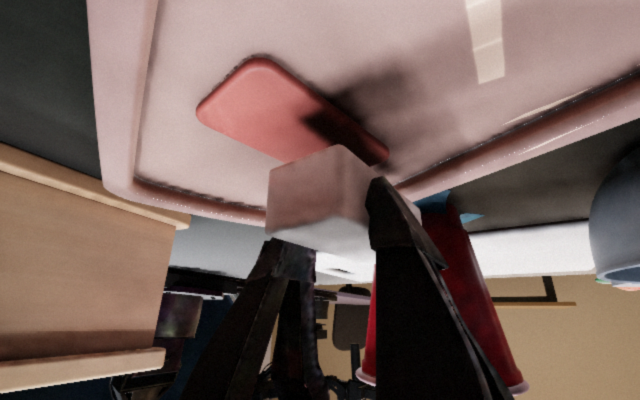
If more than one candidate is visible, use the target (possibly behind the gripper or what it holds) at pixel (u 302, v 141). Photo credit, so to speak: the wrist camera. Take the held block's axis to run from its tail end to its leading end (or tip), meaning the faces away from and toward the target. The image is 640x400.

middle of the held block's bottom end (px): [355, 189]
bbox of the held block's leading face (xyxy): [268, 138, 419, 217]
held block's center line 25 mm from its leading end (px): [357, 248]
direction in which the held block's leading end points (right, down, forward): [0.00, -0.93, 0.37]
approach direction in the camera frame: [0.02, -0.93, 0.36]
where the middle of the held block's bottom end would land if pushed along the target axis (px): [354, 153]
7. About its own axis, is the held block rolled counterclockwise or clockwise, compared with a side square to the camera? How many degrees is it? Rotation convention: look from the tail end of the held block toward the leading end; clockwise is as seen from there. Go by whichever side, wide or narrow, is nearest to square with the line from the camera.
counterclockwise, 29°
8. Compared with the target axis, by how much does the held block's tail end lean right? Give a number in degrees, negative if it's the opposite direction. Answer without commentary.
1
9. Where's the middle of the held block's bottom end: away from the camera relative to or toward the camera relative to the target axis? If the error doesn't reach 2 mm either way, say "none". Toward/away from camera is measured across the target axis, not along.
away
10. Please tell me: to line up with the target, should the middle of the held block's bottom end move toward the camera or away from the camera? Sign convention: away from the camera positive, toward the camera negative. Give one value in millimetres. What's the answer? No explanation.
-9.8
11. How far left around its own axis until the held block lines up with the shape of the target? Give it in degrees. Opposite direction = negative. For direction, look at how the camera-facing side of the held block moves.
7
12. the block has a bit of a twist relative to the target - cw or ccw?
cw
